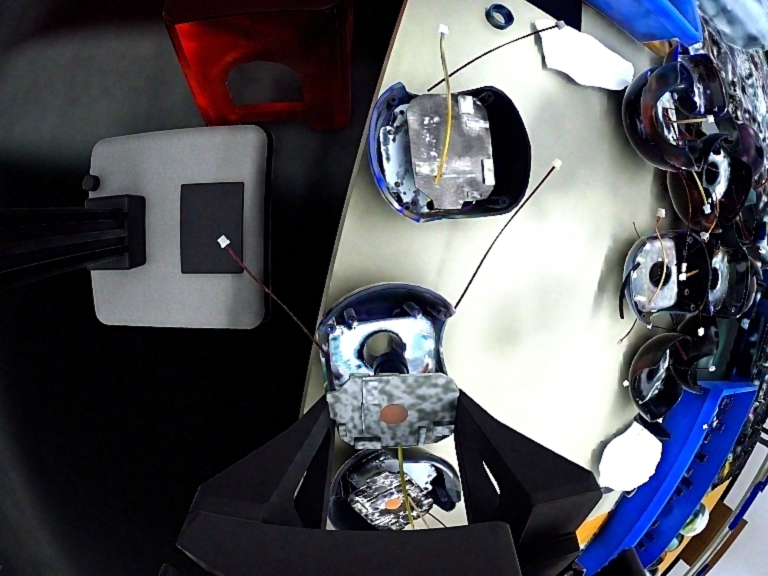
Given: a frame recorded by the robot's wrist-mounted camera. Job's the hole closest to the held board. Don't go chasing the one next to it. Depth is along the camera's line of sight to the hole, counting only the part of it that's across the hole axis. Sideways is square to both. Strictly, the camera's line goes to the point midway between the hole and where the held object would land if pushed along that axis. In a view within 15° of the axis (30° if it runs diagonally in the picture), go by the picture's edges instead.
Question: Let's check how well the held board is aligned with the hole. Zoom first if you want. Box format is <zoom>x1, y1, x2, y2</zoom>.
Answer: <zoom>300, 310, 480, 490</zoom>
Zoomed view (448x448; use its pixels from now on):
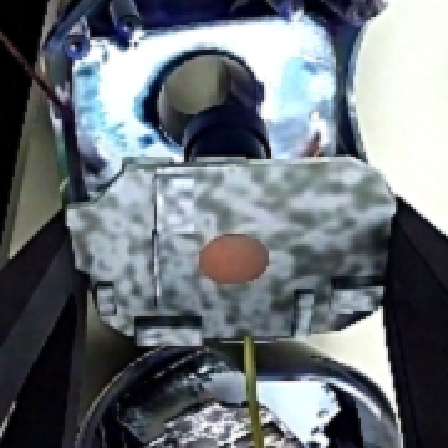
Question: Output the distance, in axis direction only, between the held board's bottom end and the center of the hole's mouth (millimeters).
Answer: 28.3
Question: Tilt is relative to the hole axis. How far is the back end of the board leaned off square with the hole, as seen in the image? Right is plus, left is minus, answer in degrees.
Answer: -14°
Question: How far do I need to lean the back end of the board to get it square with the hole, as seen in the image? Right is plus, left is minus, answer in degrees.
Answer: 14°
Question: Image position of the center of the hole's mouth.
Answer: (209, 105)
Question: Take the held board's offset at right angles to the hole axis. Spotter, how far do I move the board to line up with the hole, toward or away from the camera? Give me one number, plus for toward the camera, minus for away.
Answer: -5.6 mm
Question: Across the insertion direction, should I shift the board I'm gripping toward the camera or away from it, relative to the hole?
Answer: I should shift it away from the camera.
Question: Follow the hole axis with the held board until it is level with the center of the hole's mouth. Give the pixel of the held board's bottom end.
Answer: (198, 85)
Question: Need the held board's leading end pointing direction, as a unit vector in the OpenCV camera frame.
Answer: [-0.02, -0.39, 0.92]
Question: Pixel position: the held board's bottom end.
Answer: (226, 137)
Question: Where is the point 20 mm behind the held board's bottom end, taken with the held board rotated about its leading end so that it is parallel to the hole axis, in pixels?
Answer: (252, 185)
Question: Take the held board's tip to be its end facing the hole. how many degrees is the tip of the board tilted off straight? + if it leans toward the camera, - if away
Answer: +6°
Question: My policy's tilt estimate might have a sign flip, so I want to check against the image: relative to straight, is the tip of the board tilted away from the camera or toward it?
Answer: The tip is tilted toward the camera.
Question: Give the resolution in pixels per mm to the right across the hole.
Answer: 4.5
